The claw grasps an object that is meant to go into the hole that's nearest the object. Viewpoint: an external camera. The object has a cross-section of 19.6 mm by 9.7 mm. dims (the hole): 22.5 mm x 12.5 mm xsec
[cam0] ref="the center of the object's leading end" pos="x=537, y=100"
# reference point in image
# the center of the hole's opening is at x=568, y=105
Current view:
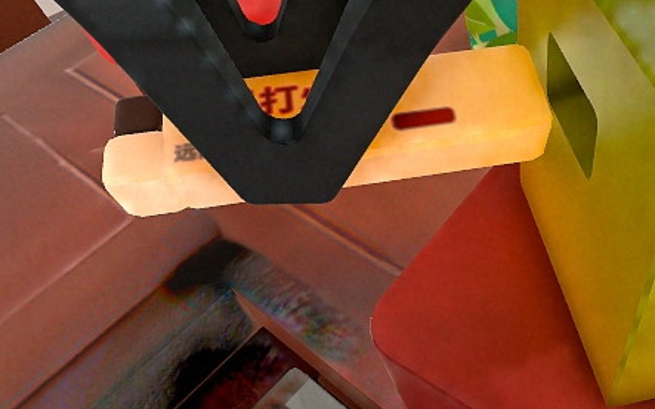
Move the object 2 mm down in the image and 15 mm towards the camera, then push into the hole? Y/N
No. Tilt the object's tail end 5° down in the image and 5° away from the camera, pivoting on its leading end. Turn it 10° counterclockwise, as seen from its tail end. Then make that move, and guide it straight in.
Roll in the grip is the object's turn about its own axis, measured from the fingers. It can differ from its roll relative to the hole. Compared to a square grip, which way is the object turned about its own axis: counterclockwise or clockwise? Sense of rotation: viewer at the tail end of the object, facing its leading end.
clockwise
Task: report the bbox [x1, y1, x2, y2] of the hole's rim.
[546, 27, 599, 185]
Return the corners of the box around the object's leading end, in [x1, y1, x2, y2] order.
[520, 40, 558, 159]
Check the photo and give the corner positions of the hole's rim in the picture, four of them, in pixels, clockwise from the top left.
x=548, y=27, x=599, y=117, x=590, y=185, x=546, y=96
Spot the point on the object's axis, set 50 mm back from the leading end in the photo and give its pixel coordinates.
x=253, y=139
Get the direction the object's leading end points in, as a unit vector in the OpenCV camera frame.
[0.98, -0.16, 0.08]
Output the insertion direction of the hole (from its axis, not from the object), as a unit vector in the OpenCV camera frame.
[0.97, -0.23, -0.03]
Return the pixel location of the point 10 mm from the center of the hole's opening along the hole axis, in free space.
x=504, y=120
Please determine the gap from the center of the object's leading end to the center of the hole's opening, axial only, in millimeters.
1 mm
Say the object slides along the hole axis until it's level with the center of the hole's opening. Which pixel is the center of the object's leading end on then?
x=543, y=98
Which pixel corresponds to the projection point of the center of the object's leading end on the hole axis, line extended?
x=562, y=107
